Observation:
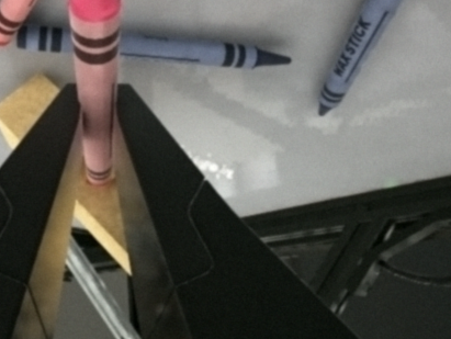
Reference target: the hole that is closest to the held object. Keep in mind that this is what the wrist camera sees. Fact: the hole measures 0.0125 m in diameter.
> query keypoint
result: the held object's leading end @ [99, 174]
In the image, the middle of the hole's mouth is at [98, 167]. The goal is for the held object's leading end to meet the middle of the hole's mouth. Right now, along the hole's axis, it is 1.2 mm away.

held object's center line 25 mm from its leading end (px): [98, 143]
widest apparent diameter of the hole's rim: 38 px
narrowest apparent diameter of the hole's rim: 36 px
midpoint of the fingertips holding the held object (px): [97, 90]
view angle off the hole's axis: 20°
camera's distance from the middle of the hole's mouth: 13.2 cm
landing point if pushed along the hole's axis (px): [99, 176]
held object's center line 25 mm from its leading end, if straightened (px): [97, 144]
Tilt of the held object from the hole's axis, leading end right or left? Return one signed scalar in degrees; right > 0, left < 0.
-1
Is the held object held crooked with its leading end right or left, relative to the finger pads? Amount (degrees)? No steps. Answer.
1° right
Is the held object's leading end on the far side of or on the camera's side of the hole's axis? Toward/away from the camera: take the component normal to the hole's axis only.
camera's side
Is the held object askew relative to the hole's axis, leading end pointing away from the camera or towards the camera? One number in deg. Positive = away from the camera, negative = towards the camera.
-1
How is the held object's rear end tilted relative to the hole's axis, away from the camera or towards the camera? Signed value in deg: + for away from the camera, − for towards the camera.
1
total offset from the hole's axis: 0.31 cm
